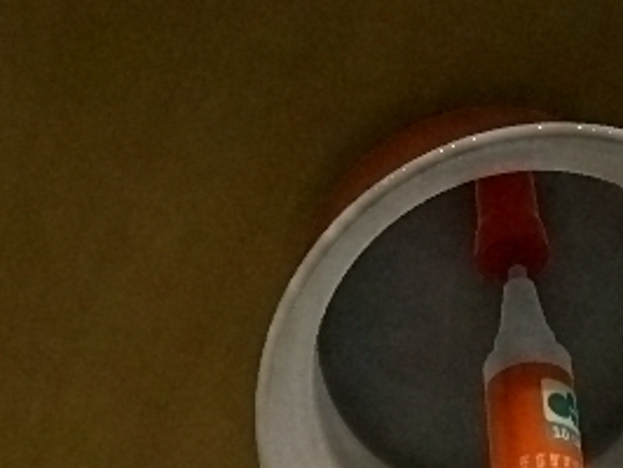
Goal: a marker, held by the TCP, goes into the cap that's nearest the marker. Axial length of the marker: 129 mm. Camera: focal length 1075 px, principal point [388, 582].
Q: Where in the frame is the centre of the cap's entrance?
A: [512, 258]
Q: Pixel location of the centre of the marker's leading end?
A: [517, 268]
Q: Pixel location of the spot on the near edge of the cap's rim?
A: [510, 236]
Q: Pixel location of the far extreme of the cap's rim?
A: [514, 278]
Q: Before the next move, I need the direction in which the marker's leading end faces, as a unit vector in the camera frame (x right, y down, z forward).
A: [-0.02, -0.89, 0.46]
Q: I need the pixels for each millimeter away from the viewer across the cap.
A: 3.3
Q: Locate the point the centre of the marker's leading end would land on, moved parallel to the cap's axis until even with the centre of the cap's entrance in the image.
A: [515, 251]
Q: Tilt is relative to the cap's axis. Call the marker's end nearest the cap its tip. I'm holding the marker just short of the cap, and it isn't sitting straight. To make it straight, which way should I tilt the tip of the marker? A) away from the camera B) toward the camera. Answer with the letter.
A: B
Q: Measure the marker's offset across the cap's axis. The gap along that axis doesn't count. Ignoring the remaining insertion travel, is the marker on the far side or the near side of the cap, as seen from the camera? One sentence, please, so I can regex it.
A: It is on the near side.
